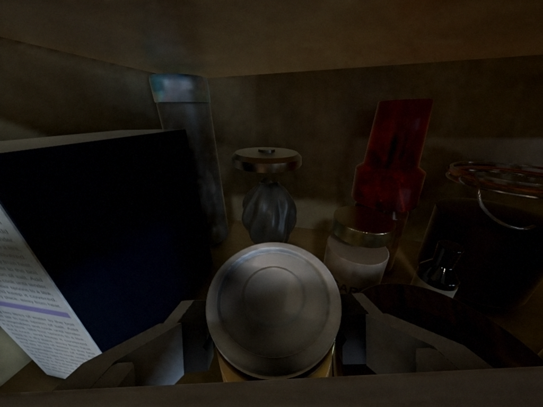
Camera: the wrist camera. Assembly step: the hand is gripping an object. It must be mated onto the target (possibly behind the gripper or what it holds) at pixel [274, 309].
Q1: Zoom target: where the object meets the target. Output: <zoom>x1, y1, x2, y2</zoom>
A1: <zoom>110, 147, 370, 407</zoom>
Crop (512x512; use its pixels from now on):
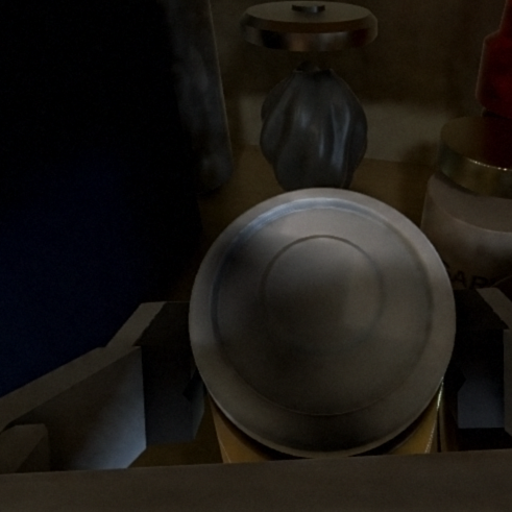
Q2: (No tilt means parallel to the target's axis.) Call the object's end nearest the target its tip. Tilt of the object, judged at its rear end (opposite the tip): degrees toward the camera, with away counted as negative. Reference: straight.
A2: 11°
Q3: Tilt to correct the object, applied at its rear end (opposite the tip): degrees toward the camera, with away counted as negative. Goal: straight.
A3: -11°
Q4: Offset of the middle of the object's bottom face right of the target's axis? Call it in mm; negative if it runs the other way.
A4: -0.2
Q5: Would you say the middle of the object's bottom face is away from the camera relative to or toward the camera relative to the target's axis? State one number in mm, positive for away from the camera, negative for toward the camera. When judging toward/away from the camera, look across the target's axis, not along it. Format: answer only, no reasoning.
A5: 0.2
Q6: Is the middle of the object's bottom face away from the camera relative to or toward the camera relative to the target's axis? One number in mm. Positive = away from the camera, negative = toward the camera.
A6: 0.2
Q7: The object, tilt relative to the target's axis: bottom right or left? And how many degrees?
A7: 0°
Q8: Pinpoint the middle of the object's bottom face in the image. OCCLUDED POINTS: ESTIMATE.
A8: (321, 294)
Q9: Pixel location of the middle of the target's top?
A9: (323, 321)
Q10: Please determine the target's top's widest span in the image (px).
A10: 245
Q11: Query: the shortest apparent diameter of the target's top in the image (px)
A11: 231
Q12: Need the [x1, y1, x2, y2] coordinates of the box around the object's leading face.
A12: [193, 199, 451, 458]
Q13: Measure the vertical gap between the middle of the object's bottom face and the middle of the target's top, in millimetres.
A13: 7.4
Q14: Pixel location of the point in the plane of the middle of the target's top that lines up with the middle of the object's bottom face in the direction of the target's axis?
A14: (322, 320)
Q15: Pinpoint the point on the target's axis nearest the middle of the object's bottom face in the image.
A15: (322, 295)
